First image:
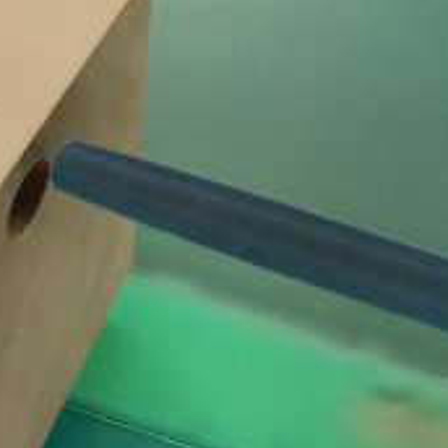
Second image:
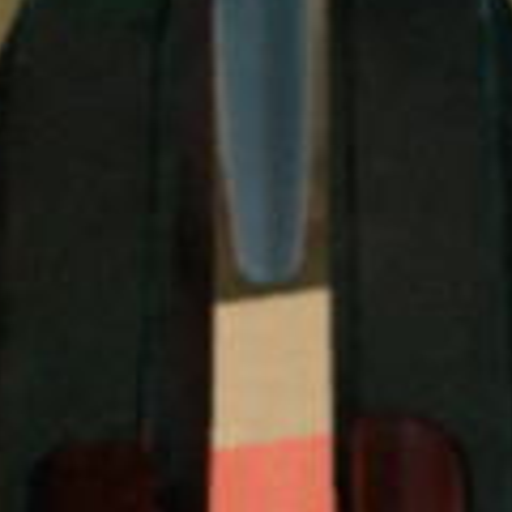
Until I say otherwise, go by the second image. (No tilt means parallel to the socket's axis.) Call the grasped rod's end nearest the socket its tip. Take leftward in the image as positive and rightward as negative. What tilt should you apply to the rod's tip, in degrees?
2°

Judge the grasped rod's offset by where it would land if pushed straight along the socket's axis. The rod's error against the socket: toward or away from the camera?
Toward
